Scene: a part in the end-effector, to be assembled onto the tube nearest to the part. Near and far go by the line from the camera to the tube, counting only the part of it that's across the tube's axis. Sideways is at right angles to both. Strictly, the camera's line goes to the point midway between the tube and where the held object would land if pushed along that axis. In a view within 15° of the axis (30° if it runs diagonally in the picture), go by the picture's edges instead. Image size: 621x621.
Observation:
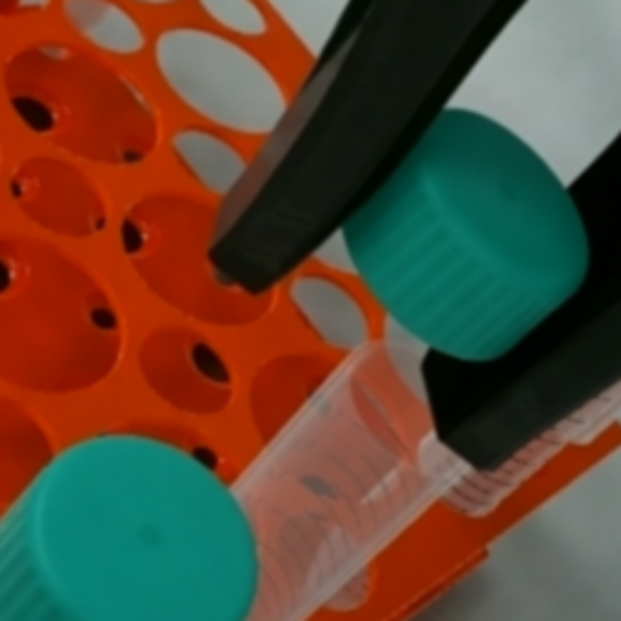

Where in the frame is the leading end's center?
(432, 261)
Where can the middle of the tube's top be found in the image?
(413, 406)
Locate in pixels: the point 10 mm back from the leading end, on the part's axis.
(504, 198)
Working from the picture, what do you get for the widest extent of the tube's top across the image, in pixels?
165 px
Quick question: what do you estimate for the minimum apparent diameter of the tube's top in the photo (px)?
103 px
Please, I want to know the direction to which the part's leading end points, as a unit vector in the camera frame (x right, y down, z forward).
[-0.61, 0.56, 0.57]
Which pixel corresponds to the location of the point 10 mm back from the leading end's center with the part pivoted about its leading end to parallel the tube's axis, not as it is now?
(495, 190)
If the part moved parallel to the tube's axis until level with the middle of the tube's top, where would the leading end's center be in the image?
(331, 373)
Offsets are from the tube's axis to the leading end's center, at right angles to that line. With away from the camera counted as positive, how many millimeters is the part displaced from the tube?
-5 mm
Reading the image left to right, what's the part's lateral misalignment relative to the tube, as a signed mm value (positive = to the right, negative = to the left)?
-8 mm
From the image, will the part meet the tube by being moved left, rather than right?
No
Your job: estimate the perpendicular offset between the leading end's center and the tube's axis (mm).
10 mm
